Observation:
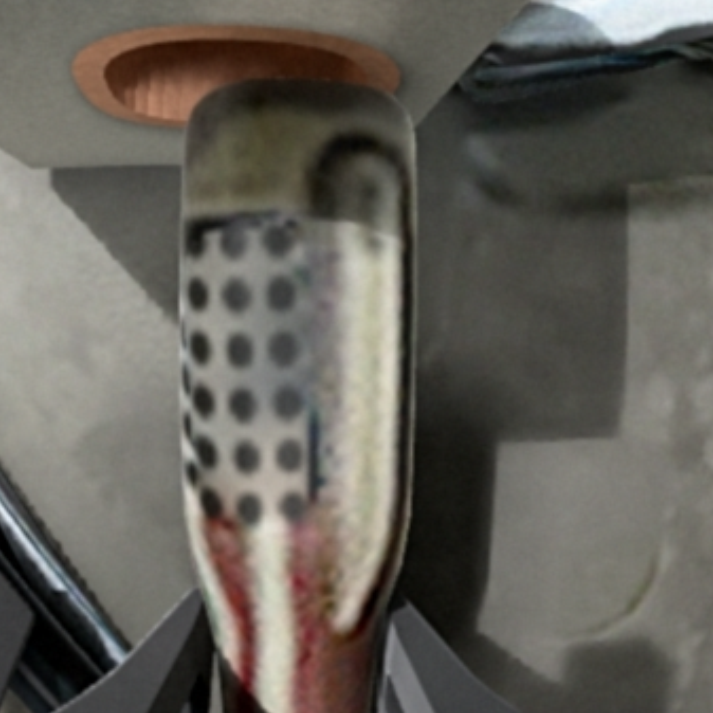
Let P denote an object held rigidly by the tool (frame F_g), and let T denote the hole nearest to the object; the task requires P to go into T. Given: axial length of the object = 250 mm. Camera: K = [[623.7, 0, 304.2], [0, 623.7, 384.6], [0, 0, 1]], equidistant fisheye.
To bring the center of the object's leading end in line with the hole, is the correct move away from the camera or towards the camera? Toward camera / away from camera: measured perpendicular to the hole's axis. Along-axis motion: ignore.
Towards

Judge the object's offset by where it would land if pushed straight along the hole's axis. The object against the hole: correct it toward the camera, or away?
toward the camera
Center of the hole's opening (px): [235, 88]
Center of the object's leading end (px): [299, 104]
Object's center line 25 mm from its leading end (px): [295, 267]
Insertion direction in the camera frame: [0.03, -0.99, -0.11]
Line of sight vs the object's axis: 70.3°
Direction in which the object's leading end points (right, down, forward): [0.02, -0.99, -0.11]
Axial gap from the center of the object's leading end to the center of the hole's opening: 1.8 mm
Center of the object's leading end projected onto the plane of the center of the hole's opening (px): [299, 93]
